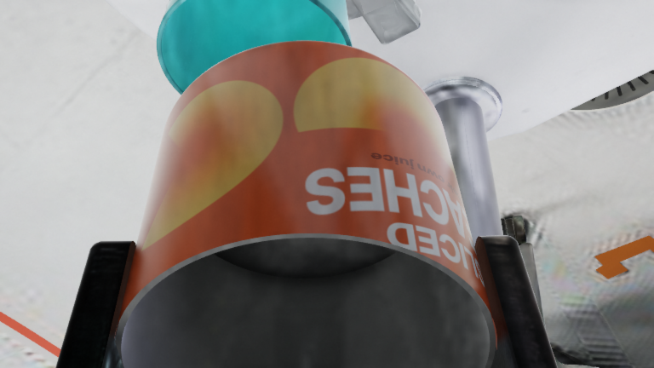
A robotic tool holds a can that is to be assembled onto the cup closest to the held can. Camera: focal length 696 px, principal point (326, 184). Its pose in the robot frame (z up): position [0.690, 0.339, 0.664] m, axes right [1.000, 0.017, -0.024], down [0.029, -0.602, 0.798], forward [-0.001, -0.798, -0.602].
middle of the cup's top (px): (255, 61)
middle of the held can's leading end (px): (304, 162)
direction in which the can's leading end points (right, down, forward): [-0.03, -0.66, 0.75]
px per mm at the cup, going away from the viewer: 3.0
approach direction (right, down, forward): [0.02, -0.80, 0.60]
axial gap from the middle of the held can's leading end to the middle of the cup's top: 26.6 mm
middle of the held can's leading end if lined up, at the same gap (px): (245, 143)
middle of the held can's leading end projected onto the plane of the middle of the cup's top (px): (309, 80)
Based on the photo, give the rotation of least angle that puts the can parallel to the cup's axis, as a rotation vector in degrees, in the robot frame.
[12, -3, 0]
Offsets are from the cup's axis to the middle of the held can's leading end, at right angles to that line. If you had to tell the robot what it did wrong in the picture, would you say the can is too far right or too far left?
I'd say it's too far right.
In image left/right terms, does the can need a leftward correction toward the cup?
Yes
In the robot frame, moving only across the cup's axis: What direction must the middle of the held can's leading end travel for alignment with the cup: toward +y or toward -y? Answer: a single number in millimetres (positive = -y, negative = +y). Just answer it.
-6.1
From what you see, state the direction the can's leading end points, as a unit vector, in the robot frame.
[-0.05, -0.20, -0.98]
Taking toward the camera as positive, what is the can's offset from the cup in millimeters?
-4.7 mm
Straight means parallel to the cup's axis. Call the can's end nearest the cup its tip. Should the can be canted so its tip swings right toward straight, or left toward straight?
Right
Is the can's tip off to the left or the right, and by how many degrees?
The left, 2°
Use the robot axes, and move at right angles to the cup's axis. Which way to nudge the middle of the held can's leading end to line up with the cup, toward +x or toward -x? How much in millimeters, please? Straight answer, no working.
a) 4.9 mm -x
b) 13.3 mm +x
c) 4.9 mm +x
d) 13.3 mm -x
d
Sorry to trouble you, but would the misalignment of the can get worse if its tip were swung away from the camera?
Yes
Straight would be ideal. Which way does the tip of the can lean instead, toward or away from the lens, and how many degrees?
Away from the lens, 12°
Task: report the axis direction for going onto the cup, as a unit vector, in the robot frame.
[0.00, 0.00, -1.00]
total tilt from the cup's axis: 12°
